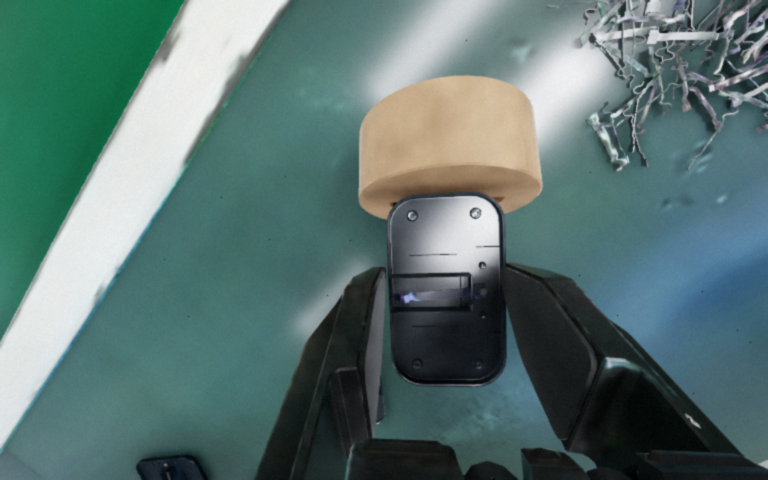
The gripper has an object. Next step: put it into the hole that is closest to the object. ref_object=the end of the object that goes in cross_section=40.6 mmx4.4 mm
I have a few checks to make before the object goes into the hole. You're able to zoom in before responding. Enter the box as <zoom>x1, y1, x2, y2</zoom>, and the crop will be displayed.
<zoom>260, 50, 690, 480</zoom>
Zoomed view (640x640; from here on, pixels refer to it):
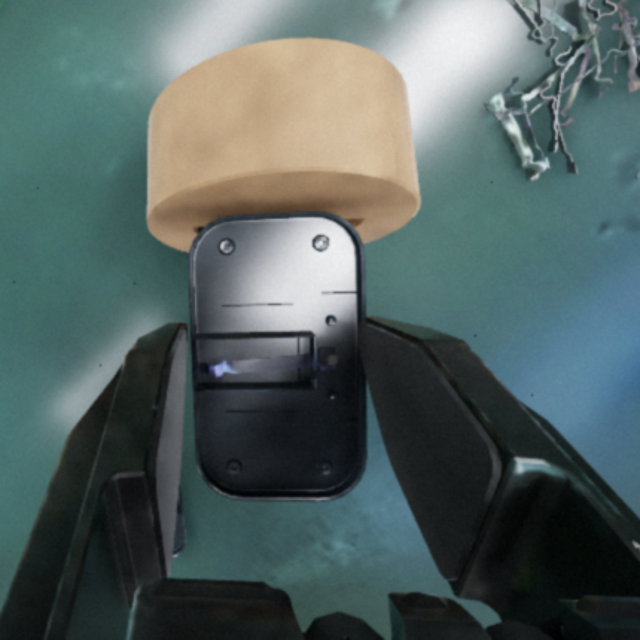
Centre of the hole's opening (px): [275, 227]
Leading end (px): [272, 213]
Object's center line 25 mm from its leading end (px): [275, 319]
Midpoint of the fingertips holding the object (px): [274, 328]
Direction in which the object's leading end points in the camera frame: [-0.04, -1.00, -0.08]
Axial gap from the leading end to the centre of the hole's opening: 1.8 mm
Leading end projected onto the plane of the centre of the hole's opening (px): [272, 206]
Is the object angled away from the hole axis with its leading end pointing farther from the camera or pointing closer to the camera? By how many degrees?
16° closer
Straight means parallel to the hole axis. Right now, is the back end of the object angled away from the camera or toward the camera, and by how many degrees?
Away from the camera, 16 degrees
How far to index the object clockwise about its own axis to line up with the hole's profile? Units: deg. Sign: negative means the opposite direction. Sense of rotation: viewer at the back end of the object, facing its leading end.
-3
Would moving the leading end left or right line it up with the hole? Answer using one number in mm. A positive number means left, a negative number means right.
-0.5
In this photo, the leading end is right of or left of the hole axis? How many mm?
0.5 mm left
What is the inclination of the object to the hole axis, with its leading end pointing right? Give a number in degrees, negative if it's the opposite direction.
1
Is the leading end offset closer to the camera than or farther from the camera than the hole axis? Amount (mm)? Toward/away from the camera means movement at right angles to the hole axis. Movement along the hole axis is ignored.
16.2 mm closer
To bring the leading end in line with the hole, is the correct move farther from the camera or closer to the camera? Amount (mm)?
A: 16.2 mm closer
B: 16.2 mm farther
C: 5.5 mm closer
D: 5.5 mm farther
B
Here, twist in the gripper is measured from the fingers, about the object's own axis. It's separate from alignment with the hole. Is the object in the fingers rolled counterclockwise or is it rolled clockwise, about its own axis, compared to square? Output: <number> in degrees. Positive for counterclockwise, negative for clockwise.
0
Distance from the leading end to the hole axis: 16.2 mm
